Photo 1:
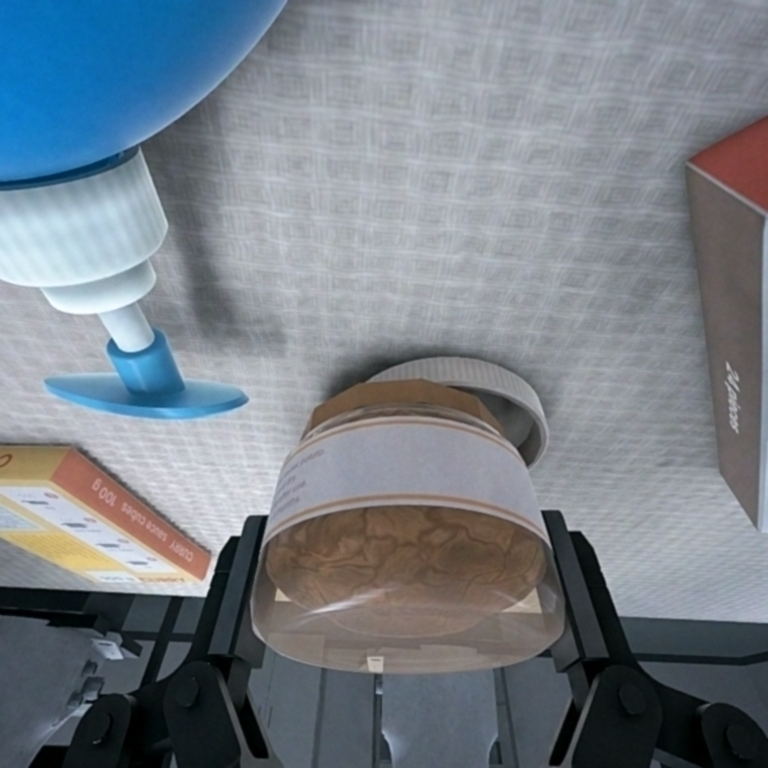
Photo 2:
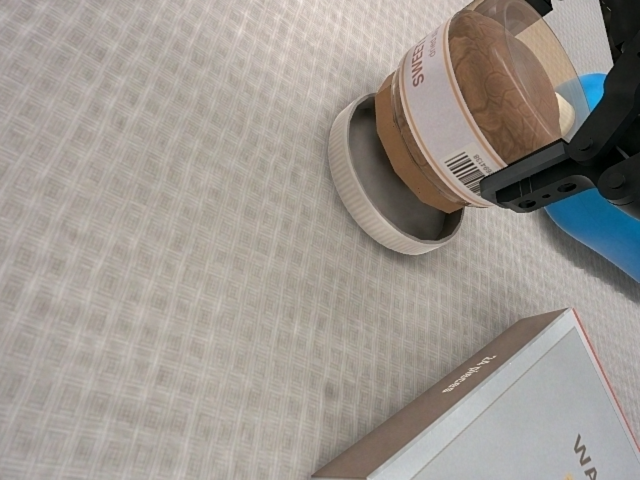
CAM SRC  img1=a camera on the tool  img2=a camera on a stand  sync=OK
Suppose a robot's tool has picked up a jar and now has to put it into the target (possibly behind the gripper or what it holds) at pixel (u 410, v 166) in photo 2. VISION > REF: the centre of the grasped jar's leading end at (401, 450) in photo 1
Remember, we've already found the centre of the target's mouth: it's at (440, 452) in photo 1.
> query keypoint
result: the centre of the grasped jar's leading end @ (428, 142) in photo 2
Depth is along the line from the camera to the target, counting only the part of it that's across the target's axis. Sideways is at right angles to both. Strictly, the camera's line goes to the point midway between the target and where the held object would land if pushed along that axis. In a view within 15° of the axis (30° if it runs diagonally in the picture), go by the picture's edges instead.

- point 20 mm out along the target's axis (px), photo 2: (442, 146)
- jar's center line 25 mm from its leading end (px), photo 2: (470, 117)

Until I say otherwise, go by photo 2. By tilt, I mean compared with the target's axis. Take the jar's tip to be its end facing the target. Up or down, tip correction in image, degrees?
Down 2°

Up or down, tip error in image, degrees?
Up 2°
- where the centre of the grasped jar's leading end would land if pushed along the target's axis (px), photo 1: (401, 440)
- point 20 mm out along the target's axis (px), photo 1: (445, 499)
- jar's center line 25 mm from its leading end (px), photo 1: (402, 512)
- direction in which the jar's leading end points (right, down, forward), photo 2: [-0.62, 0.31, 0.72]
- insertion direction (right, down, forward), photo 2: [-0.59, 0.33, 0.74]
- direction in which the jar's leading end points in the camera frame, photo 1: [0.02, -0.70, 0.72]

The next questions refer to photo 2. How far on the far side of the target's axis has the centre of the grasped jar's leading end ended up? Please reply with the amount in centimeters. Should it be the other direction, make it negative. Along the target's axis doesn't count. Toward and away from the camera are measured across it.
1.72
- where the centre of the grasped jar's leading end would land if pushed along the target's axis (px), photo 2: (421, 146)

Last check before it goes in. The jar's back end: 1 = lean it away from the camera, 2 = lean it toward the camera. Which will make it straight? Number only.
2

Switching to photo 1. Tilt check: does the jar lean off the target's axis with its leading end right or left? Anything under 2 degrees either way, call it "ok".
ok
